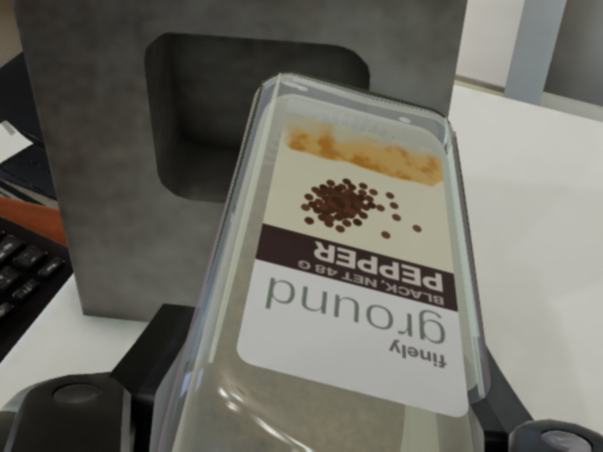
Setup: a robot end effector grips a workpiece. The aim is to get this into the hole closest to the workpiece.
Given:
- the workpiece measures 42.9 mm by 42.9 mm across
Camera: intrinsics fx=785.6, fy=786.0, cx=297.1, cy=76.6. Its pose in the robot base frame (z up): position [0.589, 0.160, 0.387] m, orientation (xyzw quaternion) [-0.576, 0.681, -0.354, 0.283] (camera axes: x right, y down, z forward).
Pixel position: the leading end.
(337, 166)
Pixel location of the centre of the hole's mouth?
(257, 129)
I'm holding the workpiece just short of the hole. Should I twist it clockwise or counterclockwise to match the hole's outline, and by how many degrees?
Counterclockwise, 13 degrees.
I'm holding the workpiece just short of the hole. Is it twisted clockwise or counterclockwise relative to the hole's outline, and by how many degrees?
Clockwise, 13 degrees.
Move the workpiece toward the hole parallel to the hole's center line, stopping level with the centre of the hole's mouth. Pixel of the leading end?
(338, 158)
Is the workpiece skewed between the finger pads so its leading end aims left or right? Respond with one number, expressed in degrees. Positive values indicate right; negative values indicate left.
1
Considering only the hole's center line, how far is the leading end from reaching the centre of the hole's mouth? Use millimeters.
3 mm
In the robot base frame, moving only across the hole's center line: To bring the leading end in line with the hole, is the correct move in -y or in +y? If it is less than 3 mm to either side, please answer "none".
+y
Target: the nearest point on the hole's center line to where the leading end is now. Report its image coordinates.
(255, 137)
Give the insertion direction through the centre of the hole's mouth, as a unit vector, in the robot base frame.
[0.96, -0.29, 0.00]
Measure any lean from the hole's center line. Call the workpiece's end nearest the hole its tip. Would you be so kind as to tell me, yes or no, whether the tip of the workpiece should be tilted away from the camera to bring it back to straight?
No
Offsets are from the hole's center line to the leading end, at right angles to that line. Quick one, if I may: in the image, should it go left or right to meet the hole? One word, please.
left
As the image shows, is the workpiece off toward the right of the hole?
Yes
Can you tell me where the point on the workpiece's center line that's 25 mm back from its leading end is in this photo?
(330, 241)
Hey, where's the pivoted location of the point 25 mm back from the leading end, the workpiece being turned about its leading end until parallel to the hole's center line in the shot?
(328, 253)
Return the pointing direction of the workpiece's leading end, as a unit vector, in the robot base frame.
[0.95, -0.27, -0.13]
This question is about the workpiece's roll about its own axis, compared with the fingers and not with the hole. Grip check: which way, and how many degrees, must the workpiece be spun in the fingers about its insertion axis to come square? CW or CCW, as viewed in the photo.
CCW 12°
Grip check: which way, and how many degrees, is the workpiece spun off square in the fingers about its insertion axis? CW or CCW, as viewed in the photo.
CW 12°
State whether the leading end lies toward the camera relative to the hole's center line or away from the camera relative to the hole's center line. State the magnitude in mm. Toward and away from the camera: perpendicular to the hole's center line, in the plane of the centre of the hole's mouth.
4 mm away
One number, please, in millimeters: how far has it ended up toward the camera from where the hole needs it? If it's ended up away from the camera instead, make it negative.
-4 mm
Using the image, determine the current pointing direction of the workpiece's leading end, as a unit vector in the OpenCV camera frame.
[0.10, -0.48, 0.87]
